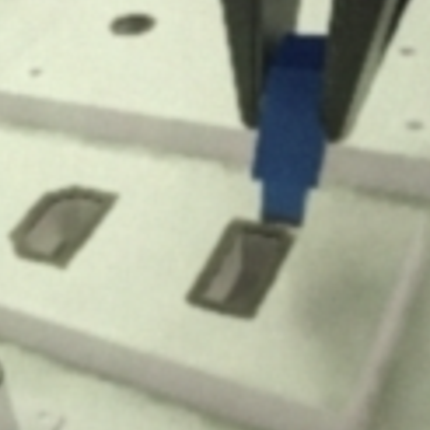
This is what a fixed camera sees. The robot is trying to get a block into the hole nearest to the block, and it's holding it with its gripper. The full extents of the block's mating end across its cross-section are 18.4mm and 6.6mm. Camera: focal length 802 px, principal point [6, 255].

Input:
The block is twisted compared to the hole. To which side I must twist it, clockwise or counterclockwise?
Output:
Clockwise
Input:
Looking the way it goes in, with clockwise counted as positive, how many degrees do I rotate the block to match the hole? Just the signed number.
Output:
+9
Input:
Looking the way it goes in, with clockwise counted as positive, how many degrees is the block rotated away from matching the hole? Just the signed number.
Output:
-9
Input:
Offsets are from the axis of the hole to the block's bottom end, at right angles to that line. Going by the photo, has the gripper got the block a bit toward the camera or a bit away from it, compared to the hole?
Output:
A bit away from the camera, 4 mm.
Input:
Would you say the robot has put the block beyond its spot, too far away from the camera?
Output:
Yes
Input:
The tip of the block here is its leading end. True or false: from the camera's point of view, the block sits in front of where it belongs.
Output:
False
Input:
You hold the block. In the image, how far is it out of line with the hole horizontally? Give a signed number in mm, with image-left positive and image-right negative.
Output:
-7 mm
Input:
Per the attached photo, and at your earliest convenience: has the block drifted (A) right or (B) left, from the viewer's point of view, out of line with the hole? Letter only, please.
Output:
A
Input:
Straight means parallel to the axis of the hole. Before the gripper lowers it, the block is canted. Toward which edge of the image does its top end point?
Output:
Right
